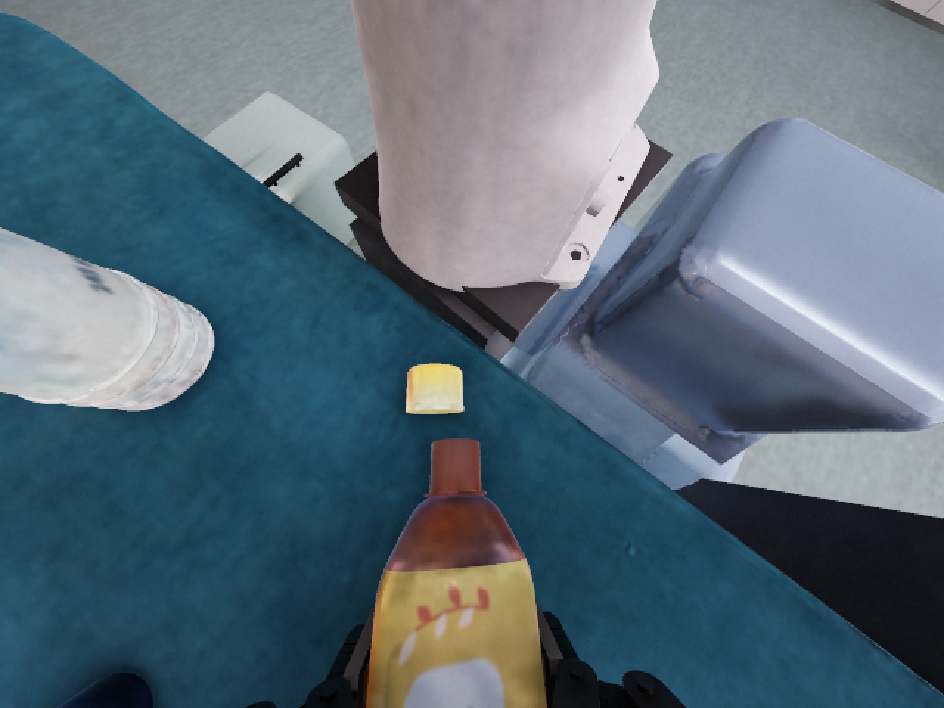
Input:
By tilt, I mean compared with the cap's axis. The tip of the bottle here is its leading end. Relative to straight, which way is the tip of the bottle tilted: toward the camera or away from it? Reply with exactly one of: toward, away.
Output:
away

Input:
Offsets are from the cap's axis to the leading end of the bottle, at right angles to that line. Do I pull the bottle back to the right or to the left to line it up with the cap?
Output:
left

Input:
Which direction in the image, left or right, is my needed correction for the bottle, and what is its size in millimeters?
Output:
Left, 10.8 mm

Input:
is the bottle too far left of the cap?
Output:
no
